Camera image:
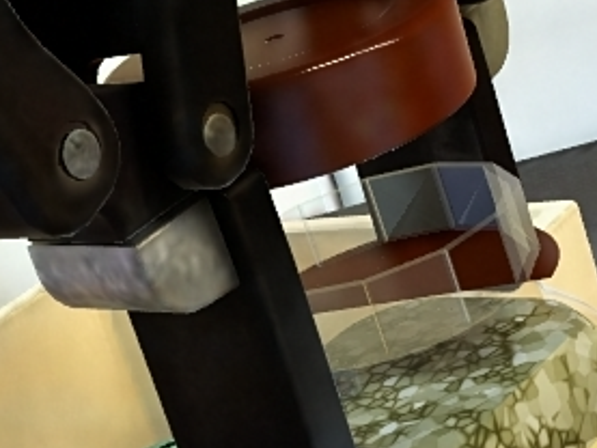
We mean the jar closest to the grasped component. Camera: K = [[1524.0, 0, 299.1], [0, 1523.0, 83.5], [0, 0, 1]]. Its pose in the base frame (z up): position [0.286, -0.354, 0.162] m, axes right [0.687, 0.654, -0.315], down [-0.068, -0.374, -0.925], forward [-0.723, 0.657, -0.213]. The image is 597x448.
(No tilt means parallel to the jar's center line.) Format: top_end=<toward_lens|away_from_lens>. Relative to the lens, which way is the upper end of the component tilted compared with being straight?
top_end=toward_lens
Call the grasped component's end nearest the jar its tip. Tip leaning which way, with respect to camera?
Away from the camera.
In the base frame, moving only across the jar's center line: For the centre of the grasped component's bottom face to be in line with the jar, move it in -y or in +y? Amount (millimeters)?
+y, 0.8 mm
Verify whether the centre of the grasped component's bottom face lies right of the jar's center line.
no
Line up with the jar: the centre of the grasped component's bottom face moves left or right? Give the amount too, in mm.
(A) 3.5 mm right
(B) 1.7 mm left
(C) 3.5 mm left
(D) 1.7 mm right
A
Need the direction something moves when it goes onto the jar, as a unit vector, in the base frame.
[0.00, 0.00, -1.00]
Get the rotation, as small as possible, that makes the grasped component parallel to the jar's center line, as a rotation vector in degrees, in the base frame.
[0, -3, 0]
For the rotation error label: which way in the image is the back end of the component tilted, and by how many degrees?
Right, 2°
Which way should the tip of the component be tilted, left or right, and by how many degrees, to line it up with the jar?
Right, 2 degrees
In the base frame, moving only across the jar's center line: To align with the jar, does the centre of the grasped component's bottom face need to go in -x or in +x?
+x
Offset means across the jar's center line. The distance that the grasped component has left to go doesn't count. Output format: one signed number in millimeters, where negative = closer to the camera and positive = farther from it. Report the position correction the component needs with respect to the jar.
-2.7
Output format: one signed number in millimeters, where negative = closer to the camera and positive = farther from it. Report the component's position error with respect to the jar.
2.7
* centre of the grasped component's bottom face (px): (300, 124)
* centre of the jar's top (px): (365, 225)
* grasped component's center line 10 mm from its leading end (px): (277, 48)
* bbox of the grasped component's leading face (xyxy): [126, 57, 477, 203]
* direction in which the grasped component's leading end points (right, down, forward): [0.28, 0.92, 0.26]
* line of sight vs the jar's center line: 72 degrees
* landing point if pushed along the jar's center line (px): (336, 227)
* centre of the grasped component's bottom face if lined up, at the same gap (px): (329, 119)
